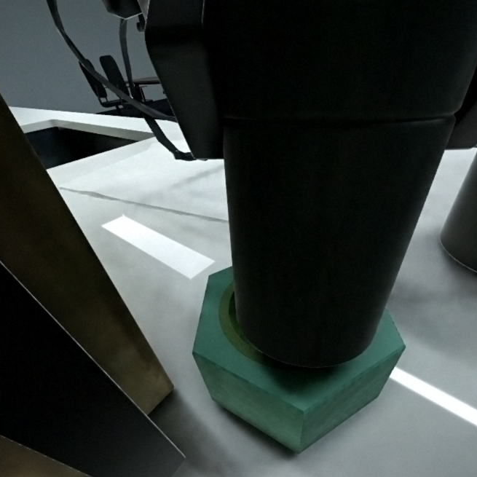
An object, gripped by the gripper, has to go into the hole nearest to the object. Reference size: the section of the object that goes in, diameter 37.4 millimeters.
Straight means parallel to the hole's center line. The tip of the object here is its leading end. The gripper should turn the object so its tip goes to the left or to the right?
So the tip goes to the right.
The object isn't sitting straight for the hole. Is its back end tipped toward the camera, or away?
Away
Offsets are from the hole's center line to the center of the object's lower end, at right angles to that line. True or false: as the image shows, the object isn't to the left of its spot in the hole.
True
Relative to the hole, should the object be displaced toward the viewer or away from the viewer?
Away from the viewer
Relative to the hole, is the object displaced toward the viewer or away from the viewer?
Toward the viewer
